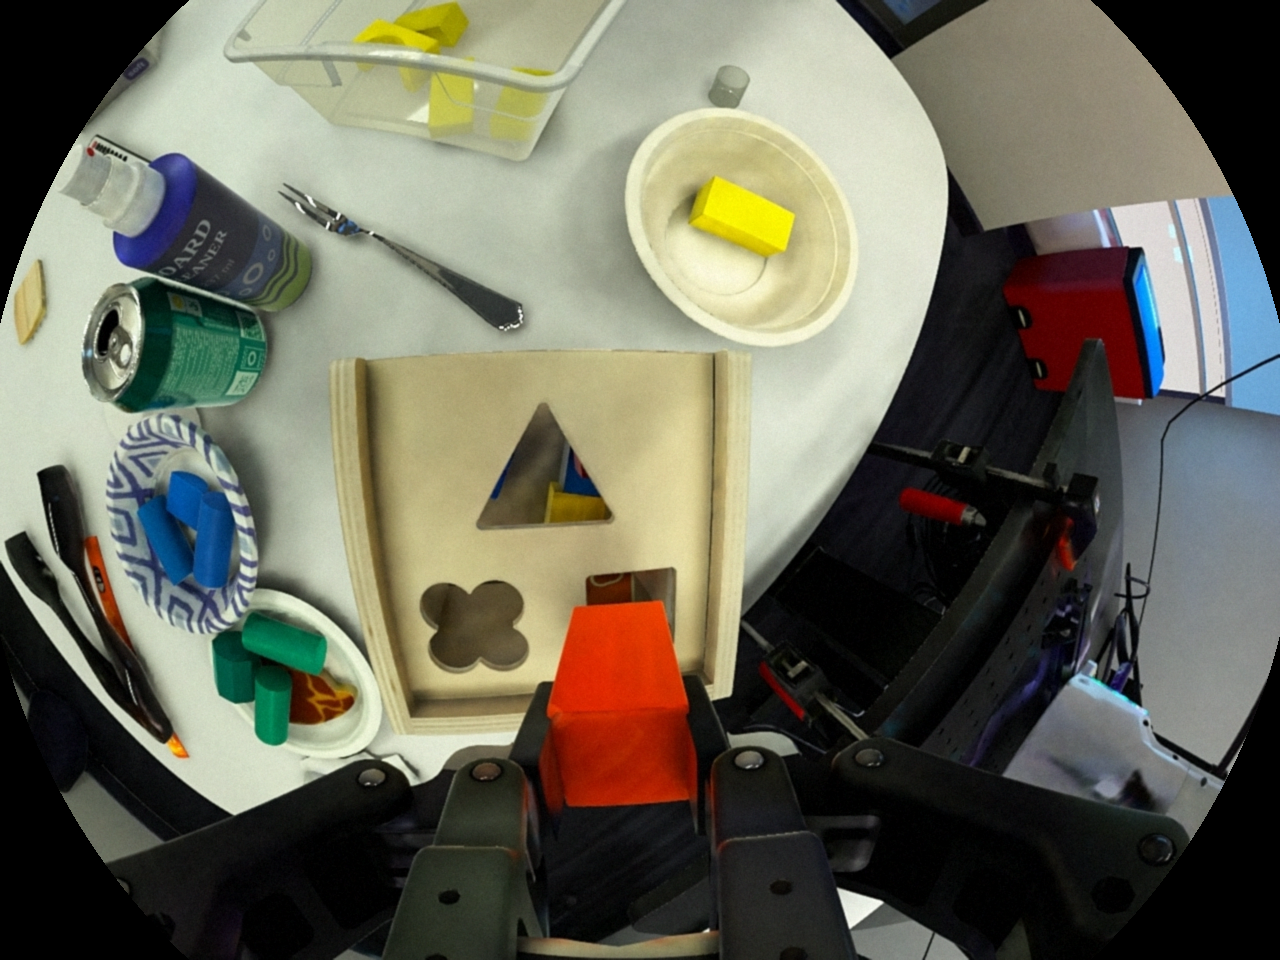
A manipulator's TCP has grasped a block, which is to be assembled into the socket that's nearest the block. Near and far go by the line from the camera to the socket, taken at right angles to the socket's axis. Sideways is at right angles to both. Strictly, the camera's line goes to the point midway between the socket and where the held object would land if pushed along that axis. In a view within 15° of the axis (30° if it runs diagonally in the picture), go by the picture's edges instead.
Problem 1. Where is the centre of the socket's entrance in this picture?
(632, 613)
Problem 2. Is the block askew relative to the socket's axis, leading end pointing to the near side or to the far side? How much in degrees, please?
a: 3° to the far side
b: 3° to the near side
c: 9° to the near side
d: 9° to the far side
d
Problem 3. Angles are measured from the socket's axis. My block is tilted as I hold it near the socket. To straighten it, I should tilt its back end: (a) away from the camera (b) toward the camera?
a
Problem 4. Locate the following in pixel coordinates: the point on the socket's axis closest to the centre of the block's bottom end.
(650, 644)
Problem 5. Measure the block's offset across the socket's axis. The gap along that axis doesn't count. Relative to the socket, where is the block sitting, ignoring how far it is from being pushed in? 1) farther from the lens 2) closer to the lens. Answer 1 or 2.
2
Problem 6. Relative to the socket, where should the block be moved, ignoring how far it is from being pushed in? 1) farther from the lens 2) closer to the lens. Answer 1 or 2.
1
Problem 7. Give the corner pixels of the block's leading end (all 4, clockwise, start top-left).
(573, 605), (662, 598), (667, 675), (583, 682)
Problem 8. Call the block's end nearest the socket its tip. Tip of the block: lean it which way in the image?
Left
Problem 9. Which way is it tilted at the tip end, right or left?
right
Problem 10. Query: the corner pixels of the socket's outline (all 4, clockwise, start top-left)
(585, 576), (676, 566), (674, 645), (589, 657)
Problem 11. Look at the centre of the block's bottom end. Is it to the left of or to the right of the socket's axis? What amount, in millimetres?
left, 8.2 mm
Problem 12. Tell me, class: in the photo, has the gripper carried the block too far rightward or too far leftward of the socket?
It has carried it too far leftward.
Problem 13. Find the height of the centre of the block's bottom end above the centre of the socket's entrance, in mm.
23.8 mm
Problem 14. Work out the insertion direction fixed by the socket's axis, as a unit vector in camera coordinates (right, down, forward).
[-0.26, -0.18, 0.95]
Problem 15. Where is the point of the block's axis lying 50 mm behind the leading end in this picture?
(624, 735)
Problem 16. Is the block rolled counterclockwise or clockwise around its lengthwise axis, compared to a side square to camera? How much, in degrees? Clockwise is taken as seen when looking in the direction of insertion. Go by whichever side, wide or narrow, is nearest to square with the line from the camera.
counterclockwise, 4°
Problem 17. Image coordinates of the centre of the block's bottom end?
(621, 642)
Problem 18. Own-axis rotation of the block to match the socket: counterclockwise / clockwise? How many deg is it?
clockwise, 3°
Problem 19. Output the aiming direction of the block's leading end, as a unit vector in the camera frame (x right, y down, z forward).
[-0.05, -0.10, 0.99]
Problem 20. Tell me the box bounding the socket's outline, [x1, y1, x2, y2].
[585, 566, 676, 657]
